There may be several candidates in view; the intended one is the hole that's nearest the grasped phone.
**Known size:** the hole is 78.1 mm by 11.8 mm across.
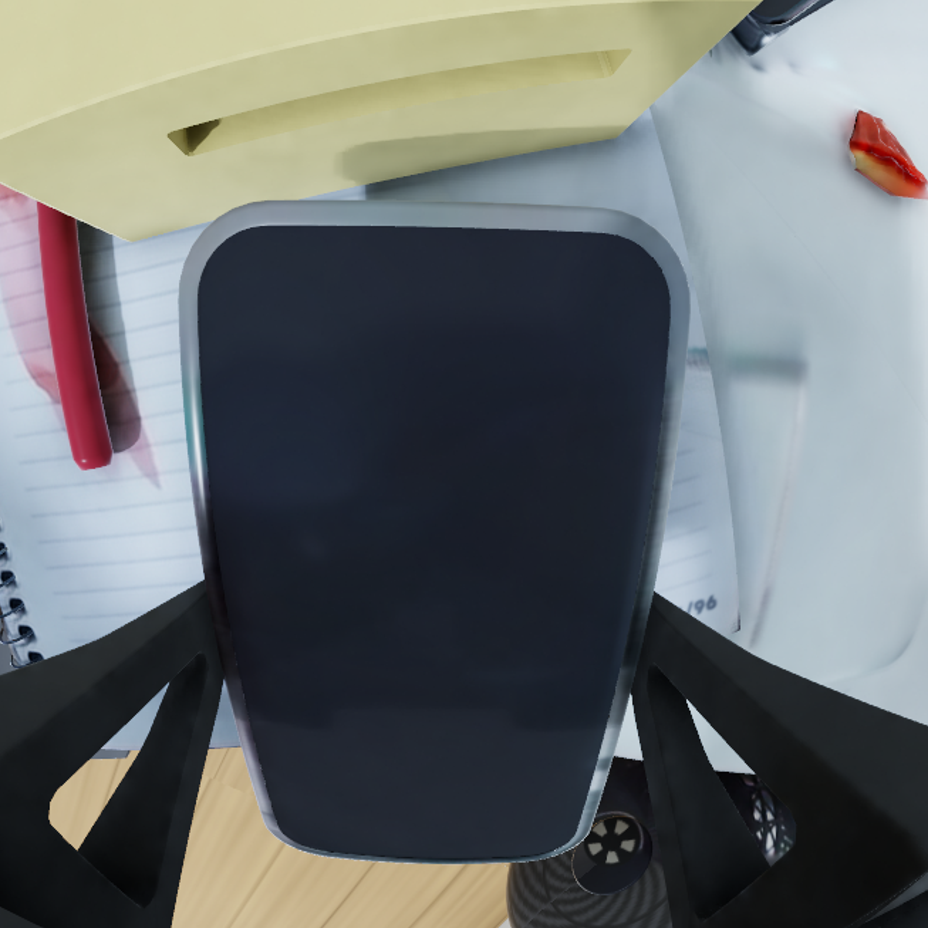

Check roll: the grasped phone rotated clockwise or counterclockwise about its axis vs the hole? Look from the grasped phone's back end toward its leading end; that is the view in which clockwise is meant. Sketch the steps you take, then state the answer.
Across its leading end, its midline runs from [238, 202] to [633, 210]
Matched to the hole, that would run from [232, 201] to [625, 211]
So it's rolled about 6° counterclockwise
Final answer: Counterclockwise

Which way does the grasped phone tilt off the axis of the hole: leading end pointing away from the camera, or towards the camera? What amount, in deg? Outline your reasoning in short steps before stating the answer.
If it were straight, the grasped phone would be seen about 77° from end-on
It's seen about 86° from end-on
Its back end leans 86 - 77 = 9° away from the camera, so its leading end points towards the camera
Final answer: 9 degrees towards

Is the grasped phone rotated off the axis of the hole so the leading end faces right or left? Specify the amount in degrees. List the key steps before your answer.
Leading end at [435, 202]
50 mm back along its center line: [429, 518]
If it were straight, that would be at [511, 530]
The difference has a component of 80.6 px left
At about 6.42 px/mm, that's 80.6 / 6.42 = 12.6 mm
Its back end leans asin(12.6 / 50) = 15° that way, so its leading end points right
Final answer: 15 degrees right

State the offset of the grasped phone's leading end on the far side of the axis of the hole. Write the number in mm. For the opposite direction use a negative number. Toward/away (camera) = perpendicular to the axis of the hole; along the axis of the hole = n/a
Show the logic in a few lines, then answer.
Leading end at [435, 202], hole at [406, 92]
Gap along the axis ≈ 20.4 mm
Pushed straight in, it lands at [406, 80]
Its miss has a component of 11.9 px towards the camera
Scale that way ≈ 2.58 px/mm
Offset = 11.9 / 2.58 = 4.6 mm
Final answer: -4.6
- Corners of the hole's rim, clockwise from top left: [164, 133], [634, 48], [610, 77], [187, 157]
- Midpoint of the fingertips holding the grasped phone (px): [428, 619]
